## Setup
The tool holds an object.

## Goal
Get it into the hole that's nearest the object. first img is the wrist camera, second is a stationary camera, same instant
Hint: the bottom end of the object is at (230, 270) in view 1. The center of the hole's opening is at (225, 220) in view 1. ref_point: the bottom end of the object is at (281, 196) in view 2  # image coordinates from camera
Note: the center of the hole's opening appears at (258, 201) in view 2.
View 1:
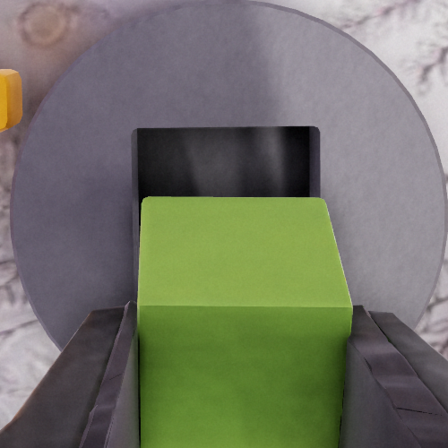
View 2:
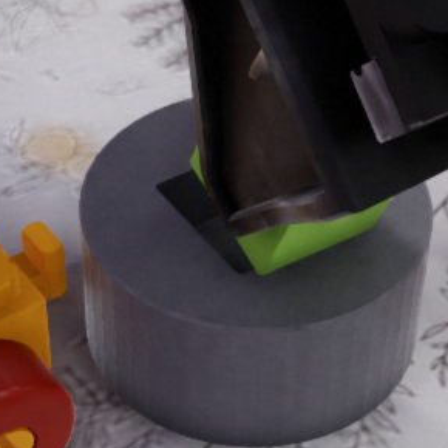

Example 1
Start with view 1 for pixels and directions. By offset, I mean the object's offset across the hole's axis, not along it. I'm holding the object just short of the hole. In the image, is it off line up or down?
down
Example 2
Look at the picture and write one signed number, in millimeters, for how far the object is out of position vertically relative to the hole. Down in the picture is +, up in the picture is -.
+6 mm
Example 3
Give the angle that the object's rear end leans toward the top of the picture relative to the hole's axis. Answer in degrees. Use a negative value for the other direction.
-21
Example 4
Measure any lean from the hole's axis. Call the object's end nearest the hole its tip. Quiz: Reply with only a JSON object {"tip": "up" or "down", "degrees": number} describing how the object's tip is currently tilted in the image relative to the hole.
{"tip": "up", "degrees": 21}
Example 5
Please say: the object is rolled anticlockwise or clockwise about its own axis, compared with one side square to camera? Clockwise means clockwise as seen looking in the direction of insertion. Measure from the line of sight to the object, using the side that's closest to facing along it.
Clockwise
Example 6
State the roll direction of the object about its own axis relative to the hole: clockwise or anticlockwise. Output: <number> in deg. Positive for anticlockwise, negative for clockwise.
-1
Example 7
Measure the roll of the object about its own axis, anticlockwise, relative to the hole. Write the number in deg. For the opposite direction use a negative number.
-1
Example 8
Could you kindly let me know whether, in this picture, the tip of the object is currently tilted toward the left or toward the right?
The tip is tilted toward the left.
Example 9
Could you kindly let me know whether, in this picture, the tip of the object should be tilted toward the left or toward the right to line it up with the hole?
The tip should be tilted toward the right.
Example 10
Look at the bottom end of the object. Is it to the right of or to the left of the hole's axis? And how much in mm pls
Right, 1 mm
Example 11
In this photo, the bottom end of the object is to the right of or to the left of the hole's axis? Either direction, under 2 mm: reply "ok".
ok
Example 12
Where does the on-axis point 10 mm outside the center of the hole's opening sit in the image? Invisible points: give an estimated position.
(227, 233)
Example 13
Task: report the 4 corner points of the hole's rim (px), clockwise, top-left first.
(130, 128), (320, 125), (320, 311), (134, 311)
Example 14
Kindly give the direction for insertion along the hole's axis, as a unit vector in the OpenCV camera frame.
[0.07, -0.11, 0.99]
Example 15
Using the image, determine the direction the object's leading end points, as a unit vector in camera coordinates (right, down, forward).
[0.03, -0.46, 0.89]
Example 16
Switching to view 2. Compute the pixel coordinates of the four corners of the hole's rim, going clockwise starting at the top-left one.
(153, 185), (276, 133), (363, 216), (239, 275)
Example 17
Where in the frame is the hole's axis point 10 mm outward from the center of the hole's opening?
(260, 160)
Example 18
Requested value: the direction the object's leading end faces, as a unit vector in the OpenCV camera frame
[-0.35, 0.43, 0.83]
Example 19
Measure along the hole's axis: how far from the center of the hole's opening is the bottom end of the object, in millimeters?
6 mm
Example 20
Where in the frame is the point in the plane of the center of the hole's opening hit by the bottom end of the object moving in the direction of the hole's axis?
(280, 219)
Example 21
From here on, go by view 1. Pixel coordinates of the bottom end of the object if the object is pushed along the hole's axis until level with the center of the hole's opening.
(229, 260)
